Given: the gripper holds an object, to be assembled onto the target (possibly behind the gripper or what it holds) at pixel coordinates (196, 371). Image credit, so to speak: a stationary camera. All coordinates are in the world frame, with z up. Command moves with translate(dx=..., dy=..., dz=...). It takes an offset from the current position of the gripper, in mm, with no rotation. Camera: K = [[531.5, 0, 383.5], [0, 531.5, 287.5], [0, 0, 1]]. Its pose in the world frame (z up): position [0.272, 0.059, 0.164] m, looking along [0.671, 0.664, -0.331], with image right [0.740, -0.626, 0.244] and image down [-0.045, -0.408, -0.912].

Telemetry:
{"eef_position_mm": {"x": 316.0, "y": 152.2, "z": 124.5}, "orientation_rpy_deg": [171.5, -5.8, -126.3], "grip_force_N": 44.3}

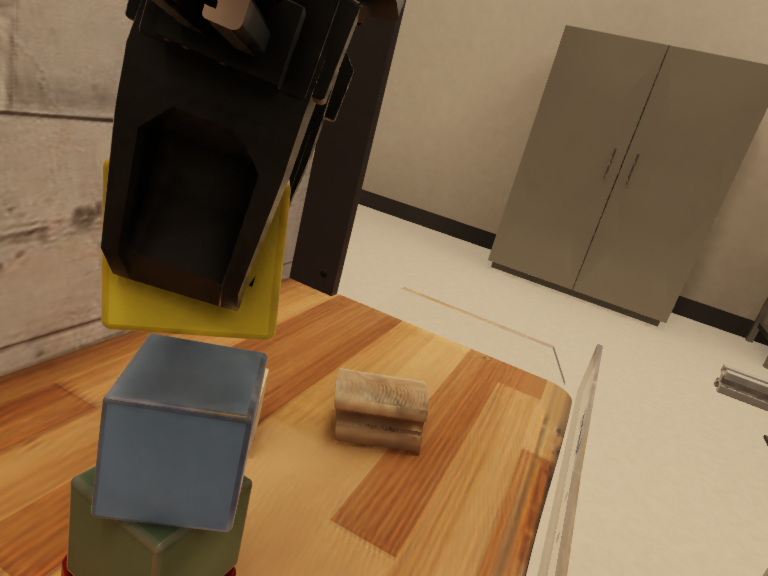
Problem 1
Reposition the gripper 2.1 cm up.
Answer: translate(dx=0.0, dy=0.0, dz=21.0)
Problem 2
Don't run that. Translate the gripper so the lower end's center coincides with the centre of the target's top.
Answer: translate(dx=3.3, dy=5.0, dz=-18.0)
